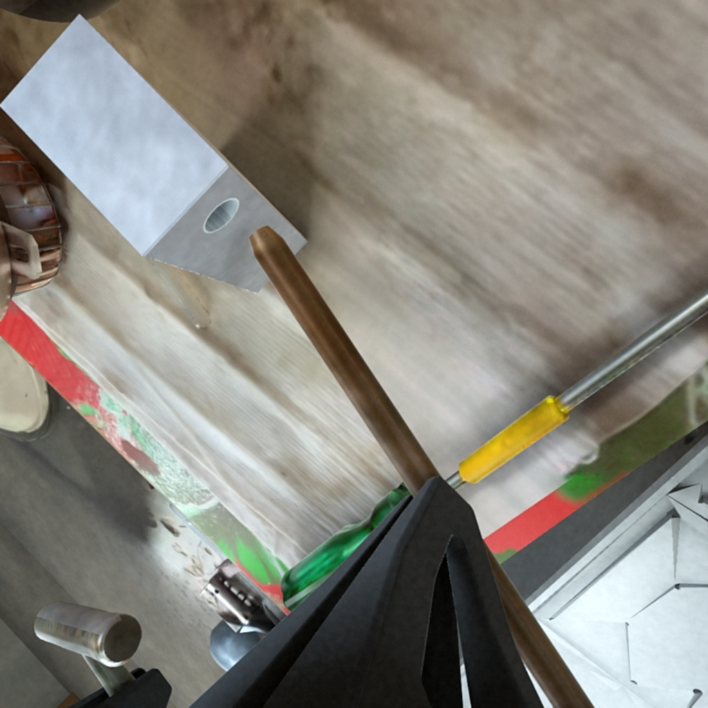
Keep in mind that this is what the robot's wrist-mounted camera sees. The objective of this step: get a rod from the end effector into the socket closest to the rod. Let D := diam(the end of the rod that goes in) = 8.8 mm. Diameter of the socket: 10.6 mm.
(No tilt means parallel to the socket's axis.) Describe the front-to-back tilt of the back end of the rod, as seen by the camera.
Leaning away from the camera
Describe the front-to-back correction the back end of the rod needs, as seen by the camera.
Leaning toward the camera
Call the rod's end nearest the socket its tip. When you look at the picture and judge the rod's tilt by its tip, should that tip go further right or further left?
The tip should go further left.
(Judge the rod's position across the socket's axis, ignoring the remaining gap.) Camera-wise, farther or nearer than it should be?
Farther
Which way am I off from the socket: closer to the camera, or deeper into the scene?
Deeper into the scene.
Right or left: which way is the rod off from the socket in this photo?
It's off to the right.
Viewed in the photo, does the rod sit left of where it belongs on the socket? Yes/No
No
